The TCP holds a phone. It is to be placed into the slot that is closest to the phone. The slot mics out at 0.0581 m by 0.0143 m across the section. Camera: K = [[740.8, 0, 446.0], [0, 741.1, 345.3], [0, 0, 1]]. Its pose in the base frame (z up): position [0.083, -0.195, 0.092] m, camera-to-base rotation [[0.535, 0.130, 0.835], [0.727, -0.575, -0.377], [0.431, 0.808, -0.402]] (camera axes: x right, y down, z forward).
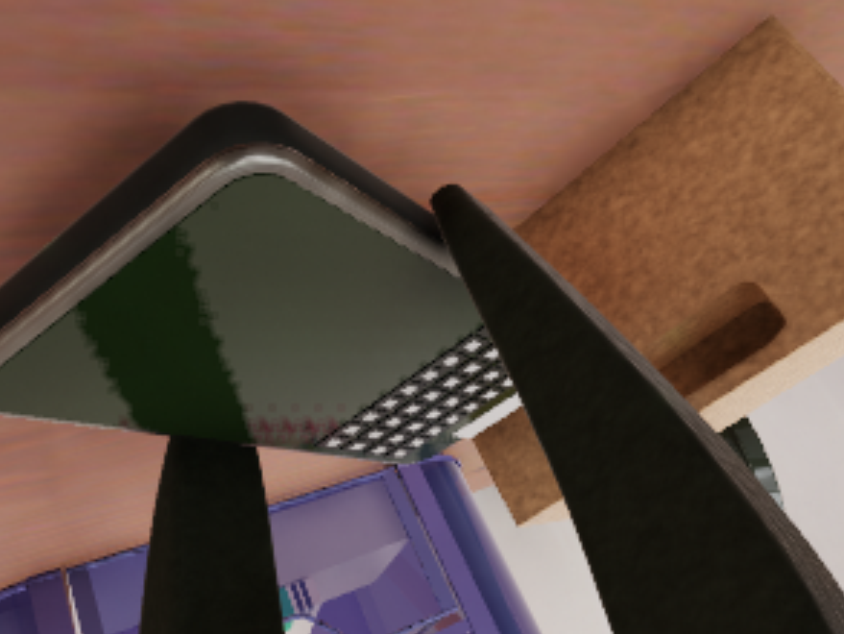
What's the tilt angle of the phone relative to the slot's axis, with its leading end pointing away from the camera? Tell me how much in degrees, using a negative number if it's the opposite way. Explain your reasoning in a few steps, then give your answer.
Leading end at [500, 394]
50 mm back along its center line: [354, 349]
If it were straight, that would be at [366, 373]
The difference has a component of 17.4 px away from the camera
At about 4.34 px/mm, that's 17.4 / 4.34 = 4.0 mm
Its tail end leans asin(4.0 / 50) = 5° that way, so its leading end points toward the camera
=> -5
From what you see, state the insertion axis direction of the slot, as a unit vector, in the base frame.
[1.00, 0.00, 0.00]
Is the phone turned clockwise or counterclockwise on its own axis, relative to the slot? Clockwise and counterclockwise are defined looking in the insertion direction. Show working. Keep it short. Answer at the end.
Across its leading end, its midline runs from [426, 443] to [583, 339]
Matched to the slot, that would run from [427, 447] to [581, 335]
So it's rolled about 3° clockwise
=> Clockwise
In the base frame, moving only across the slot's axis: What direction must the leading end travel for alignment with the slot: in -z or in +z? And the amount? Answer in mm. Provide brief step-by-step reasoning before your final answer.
Move down in the image ≈ -10.5 mm, along [0.00, -0.71, 0.71]
Move away from the camera ≈ -31.6 mm, along [0.00, -0.71, -0.71]
z: -10.5 × 0.71 + -31.6 × -0.71 = 15.0 mm
=> 15.0 mm +z
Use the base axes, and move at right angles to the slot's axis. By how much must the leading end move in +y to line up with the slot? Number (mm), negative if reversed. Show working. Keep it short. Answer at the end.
Move down in the image ≈ -10.5 mm, along [0.00, -0.71, 0.71]
Move away from the camera ≈ -31.6 mm, along [0.00, -0.71, -0.71]
y: -10.5 × -0.71 + -31.6 × -0.71 = 29.9 mm
=> 29.9
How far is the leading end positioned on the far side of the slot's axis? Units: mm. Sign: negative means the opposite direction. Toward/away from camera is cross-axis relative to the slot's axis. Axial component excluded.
31.6
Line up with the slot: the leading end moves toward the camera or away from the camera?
Toward
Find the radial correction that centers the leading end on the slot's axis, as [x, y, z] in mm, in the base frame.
[0.0, 29.8, 14.9]
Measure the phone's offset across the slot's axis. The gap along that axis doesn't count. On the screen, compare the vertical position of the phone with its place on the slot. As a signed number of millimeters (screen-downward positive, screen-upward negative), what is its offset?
+10.5 mm
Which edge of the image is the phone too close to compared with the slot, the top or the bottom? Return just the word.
bottom
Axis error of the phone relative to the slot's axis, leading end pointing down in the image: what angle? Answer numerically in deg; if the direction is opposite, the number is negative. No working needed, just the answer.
4
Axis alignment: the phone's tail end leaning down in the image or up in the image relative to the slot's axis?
Up
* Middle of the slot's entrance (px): [653, 379]
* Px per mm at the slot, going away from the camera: 4.5
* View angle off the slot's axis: 18°
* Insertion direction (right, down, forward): [0.54, 0.13, 0.83]
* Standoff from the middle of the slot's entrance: 9.5 mm
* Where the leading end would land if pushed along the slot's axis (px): [519, 397]
